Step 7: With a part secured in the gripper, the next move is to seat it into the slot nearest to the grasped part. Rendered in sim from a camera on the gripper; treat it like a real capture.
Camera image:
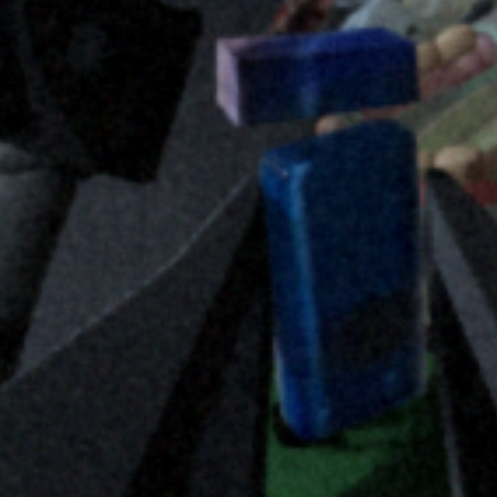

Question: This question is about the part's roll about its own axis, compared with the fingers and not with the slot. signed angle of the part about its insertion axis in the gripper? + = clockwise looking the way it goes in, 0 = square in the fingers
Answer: -31°
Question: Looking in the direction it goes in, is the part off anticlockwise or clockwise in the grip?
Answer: anticlockwise
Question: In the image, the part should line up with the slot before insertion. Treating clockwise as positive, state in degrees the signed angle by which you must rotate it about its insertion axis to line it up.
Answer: +24°
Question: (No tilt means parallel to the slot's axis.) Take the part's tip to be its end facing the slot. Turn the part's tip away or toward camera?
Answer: away
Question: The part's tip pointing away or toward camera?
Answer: toward
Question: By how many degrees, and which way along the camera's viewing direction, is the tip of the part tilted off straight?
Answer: 2° toward the camera
